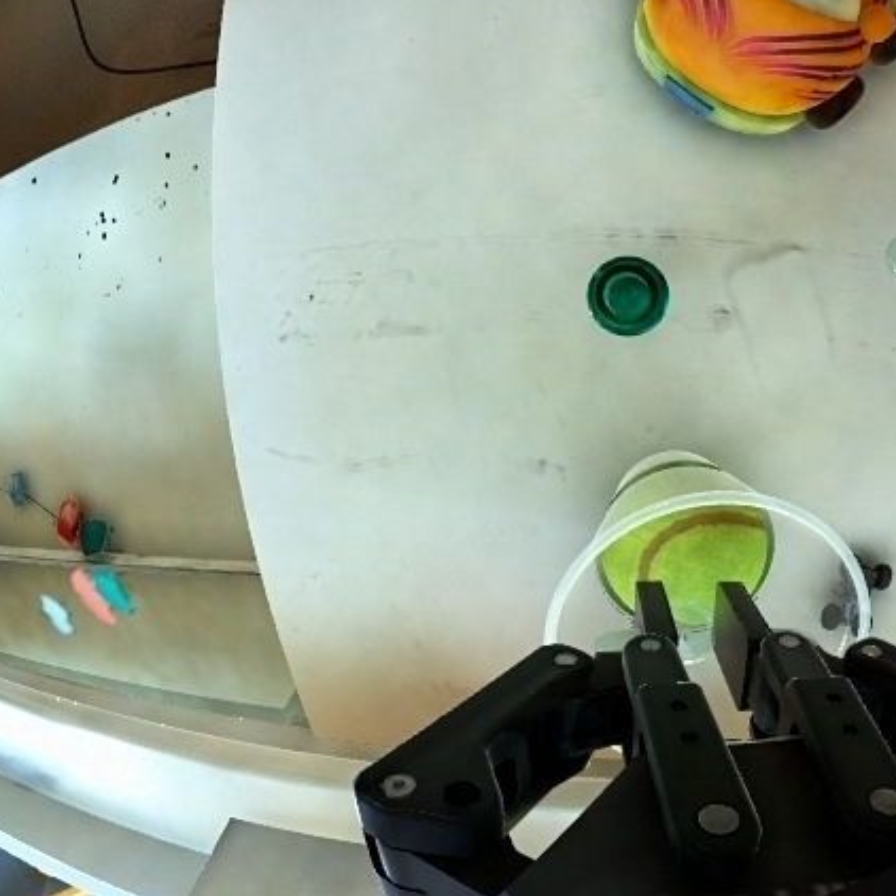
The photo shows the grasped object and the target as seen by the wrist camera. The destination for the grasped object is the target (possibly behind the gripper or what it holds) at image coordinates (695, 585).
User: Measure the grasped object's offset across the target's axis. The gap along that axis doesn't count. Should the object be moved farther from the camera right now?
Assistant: Yes
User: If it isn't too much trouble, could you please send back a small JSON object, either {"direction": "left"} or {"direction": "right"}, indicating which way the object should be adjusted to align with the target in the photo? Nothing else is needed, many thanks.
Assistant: {"direction": "right"}
